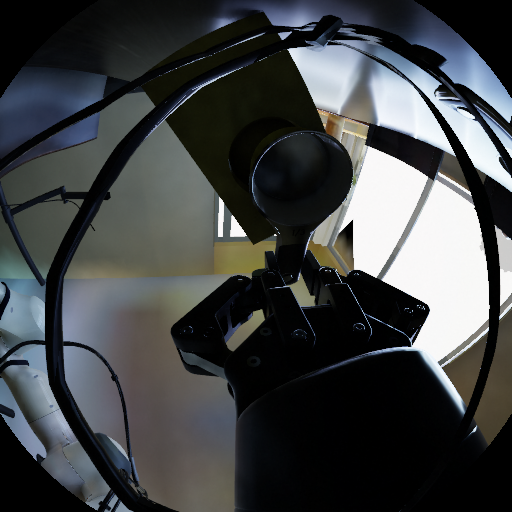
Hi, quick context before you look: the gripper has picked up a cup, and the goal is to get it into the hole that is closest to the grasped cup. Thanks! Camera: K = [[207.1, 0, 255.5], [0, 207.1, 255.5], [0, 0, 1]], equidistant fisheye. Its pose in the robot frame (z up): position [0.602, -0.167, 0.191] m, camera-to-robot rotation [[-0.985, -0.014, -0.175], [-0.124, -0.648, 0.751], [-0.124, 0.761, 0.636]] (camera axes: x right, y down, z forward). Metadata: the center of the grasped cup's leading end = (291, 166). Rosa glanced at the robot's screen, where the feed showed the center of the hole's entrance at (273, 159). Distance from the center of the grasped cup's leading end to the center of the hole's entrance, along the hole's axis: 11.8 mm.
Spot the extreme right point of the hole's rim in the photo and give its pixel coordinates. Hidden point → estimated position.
(314, 160)
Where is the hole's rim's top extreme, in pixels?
(274, 116)
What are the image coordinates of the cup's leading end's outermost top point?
(295, 126)
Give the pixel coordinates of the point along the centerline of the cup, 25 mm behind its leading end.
(303, 182)
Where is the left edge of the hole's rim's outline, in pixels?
(228, 161)
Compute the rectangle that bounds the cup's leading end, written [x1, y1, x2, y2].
[250, 126, 329, 200]
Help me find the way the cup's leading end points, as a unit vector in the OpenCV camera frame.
[-0.13, -0.72, 0.69]
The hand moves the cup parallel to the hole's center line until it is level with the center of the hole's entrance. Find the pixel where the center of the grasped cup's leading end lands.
(287, 161)
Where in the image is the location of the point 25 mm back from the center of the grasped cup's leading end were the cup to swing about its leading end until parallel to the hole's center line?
(303, 178)
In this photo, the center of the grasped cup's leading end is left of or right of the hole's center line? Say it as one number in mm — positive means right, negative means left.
10.8
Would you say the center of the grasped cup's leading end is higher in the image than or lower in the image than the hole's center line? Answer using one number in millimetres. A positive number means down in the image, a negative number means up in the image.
1.8
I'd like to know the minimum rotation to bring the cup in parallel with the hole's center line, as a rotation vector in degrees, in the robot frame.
[5, 0, 1]
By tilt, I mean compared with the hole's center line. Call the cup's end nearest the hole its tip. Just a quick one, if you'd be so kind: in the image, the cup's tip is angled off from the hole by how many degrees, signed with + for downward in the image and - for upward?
-5°
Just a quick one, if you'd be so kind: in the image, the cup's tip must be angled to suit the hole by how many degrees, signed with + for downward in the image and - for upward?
+5°
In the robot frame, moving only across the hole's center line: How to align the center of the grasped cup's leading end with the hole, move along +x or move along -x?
+x
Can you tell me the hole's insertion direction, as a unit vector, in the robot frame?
[0.00, 1.00, 0.00]
